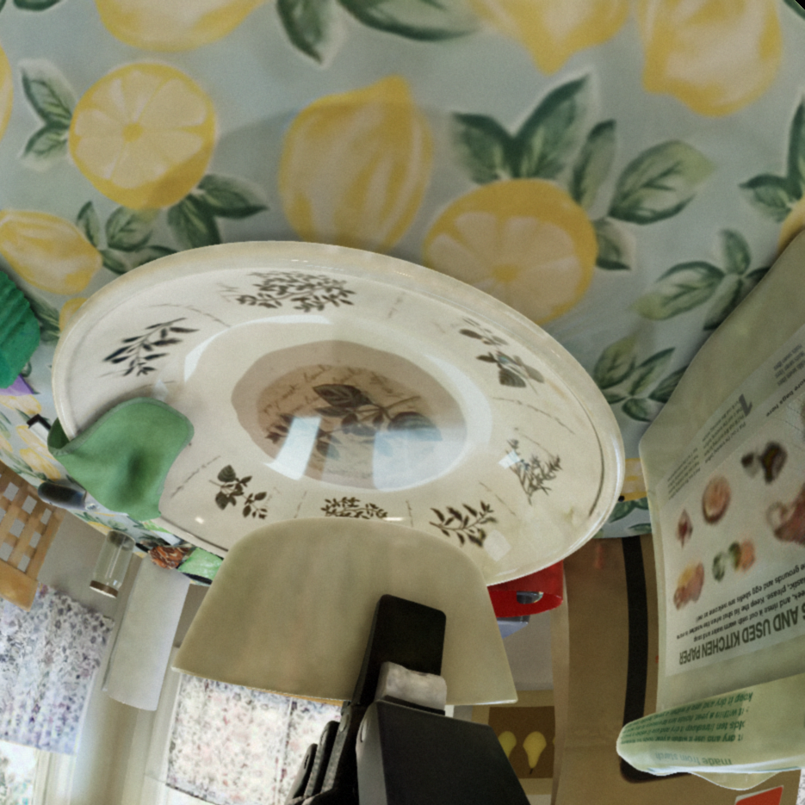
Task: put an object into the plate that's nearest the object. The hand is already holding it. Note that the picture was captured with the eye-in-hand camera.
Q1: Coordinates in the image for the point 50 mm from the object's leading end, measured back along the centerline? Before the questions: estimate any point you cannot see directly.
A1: (345, 664)

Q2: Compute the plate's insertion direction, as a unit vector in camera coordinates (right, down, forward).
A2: [0.14, -0.81, 0.56]

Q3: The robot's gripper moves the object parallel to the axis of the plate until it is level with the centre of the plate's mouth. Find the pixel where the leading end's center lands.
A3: (366, 495)

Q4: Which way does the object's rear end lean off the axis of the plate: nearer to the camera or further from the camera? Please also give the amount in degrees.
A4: nearer, 1 deg

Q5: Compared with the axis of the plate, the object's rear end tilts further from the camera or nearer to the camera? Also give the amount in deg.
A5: nearer, 1 deg

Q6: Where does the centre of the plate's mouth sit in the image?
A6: (315, 511)

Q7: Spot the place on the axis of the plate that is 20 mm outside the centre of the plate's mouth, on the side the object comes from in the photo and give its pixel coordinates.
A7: (309, 543)

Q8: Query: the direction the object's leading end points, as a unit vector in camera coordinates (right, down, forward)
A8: [0.08, -0.81, 0.58]

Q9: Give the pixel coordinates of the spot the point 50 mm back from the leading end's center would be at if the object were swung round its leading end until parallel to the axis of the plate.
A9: (339, 664)

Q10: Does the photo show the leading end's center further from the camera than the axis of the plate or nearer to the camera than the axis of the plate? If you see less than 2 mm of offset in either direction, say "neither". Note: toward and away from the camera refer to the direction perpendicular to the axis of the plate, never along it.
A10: nearer

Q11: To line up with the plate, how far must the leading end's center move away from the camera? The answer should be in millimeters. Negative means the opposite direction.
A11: 32.2

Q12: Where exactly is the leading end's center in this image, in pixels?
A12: (355, 560)

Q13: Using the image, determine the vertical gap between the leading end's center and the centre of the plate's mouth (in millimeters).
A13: 35.5 mm

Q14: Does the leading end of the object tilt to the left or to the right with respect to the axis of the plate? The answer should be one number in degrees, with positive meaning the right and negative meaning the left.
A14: -3

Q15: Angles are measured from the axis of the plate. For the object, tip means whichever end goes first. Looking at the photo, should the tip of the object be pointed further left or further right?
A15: It should be pointed further right.
